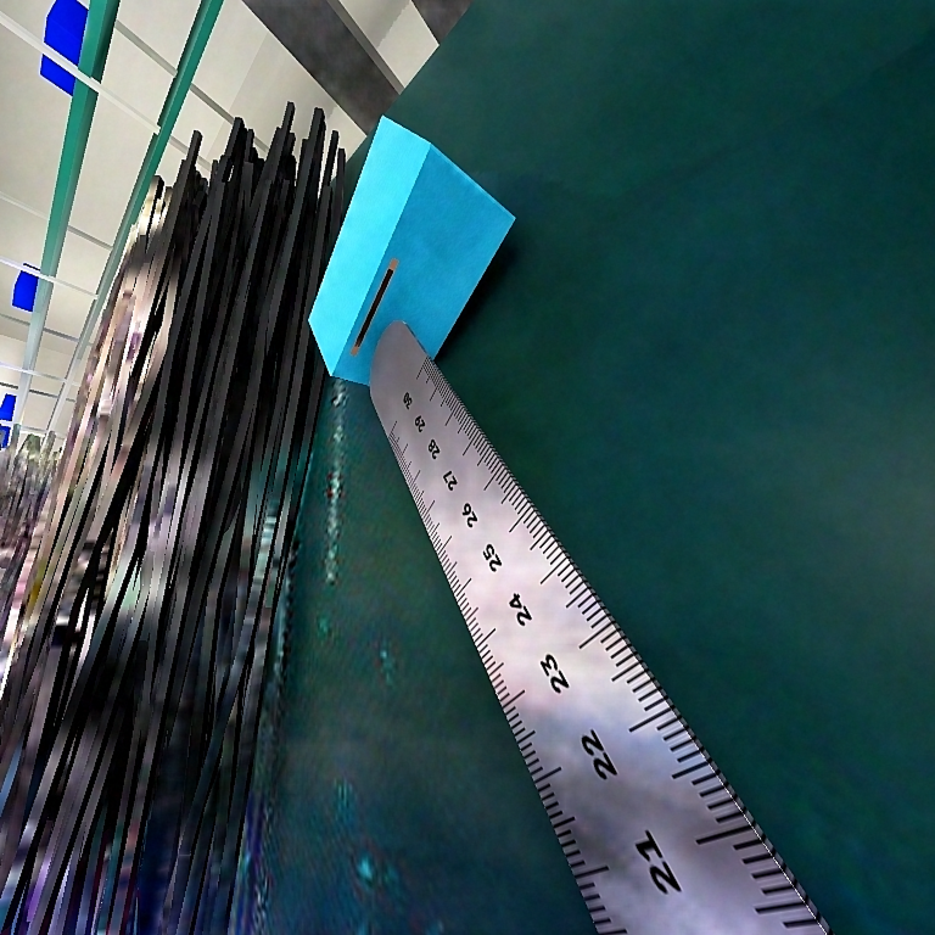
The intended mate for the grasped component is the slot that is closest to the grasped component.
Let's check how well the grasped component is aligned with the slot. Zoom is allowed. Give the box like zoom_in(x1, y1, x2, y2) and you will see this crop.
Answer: zoom_in(210, 210, 570, 570)
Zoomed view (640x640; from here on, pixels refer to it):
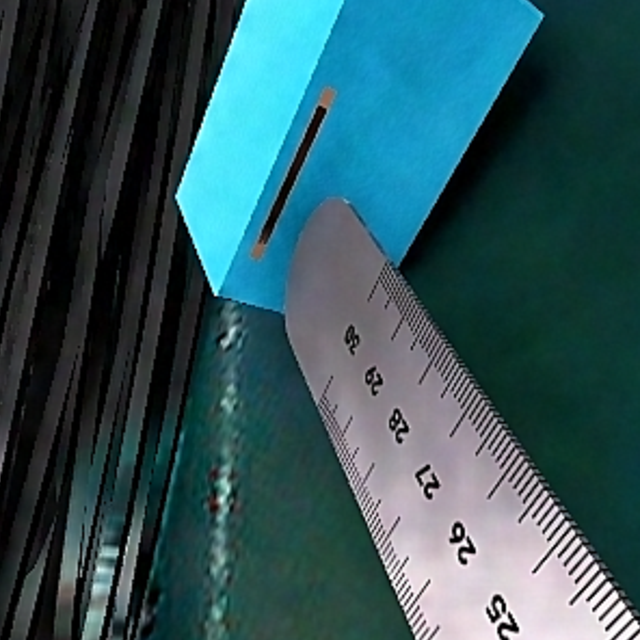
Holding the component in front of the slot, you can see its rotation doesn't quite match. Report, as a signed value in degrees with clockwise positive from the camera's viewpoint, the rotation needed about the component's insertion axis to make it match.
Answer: +3 degrees
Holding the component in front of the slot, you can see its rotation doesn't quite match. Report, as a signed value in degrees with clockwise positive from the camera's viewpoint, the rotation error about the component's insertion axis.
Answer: -3 degrees
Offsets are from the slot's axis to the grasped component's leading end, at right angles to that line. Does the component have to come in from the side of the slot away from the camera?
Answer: Yes
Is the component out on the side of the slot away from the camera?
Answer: Yes
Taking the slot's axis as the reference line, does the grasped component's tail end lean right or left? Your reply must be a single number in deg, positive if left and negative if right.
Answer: 1
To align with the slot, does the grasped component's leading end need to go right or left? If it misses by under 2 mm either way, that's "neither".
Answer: Right
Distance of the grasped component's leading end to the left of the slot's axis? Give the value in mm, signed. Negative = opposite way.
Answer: 4.1
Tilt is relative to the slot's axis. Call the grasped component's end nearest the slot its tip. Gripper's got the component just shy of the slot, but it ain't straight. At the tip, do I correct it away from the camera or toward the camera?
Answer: Toward
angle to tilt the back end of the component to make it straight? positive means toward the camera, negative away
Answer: -5°
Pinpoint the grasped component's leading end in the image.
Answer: [299, 241]
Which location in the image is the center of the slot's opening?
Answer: [290, 179]
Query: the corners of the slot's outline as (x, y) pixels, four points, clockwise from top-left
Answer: [318, 104], [327, 109], [265, 246], [256, 243]
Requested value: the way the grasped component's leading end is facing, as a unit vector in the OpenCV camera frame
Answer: [-0.40, -0.67, 0.62]
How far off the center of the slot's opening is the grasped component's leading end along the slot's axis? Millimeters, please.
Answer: 8.1 mm
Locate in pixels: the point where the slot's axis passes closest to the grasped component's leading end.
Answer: [304, 202]
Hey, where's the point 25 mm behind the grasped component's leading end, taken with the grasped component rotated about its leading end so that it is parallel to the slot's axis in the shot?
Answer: [347, 323]
